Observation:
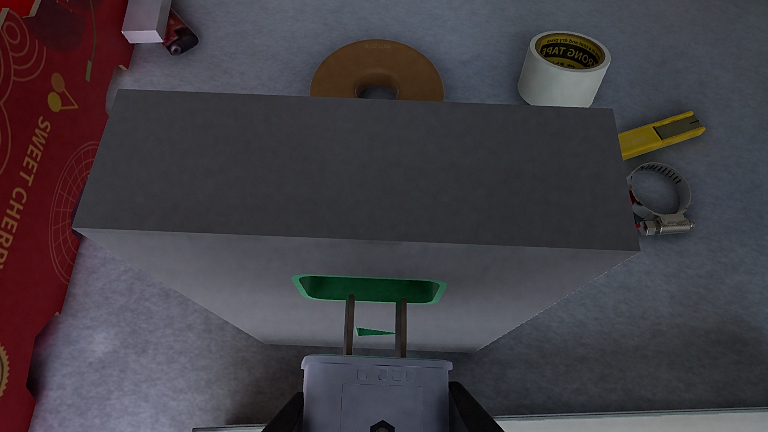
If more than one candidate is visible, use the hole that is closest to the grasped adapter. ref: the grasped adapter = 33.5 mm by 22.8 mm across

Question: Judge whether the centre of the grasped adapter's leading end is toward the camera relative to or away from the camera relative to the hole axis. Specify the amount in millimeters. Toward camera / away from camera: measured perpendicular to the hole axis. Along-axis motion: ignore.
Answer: Toward, 9.7 mm
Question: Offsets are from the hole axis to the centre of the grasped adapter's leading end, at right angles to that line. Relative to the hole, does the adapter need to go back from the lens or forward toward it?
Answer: Back from the lens, 9.7 mm.
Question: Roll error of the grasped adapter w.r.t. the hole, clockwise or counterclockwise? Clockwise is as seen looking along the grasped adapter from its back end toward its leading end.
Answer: Clockwise
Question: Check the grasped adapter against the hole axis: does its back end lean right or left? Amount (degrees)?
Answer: Right, 1°
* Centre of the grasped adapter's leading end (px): (376, 298)
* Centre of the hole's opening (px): (369, 290)
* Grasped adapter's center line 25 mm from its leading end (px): (372, 406)
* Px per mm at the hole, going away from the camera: 0.9
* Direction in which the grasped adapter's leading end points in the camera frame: [0.02, -0.92, 0.40]
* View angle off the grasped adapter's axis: 77°
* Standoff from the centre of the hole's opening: 4.2 mm
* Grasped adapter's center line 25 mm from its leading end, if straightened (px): (370, 406)
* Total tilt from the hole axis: 1°
